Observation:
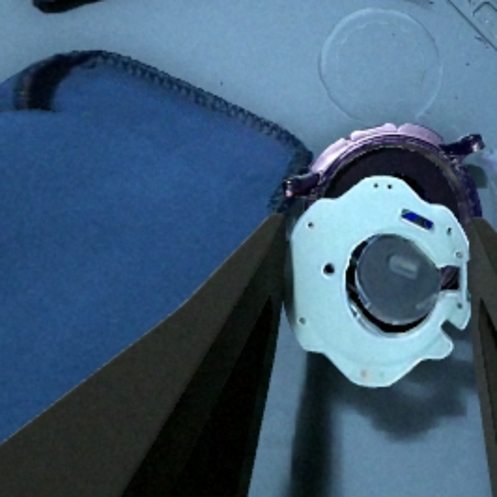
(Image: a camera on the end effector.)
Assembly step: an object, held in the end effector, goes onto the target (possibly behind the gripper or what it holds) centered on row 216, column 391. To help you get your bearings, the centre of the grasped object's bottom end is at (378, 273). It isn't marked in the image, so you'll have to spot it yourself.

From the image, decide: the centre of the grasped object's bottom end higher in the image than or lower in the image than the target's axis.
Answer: Lower

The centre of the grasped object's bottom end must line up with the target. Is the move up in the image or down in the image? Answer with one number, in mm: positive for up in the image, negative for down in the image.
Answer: 11.4

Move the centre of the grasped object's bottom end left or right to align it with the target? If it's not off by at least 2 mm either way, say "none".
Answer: Right

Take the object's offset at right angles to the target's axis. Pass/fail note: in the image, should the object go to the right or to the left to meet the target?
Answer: To the right

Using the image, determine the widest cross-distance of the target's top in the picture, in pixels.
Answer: 144 px

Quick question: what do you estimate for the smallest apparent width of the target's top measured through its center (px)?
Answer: 135 px

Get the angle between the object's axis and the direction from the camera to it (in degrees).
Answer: 8.1 degrees

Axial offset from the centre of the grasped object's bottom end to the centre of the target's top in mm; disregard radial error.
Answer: Unclear when looking along the axis: probably 31 to 47 mm. A look from the side would settle it.

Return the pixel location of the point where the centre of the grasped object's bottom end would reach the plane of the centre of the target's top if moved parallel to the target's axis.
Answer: (364, 260)
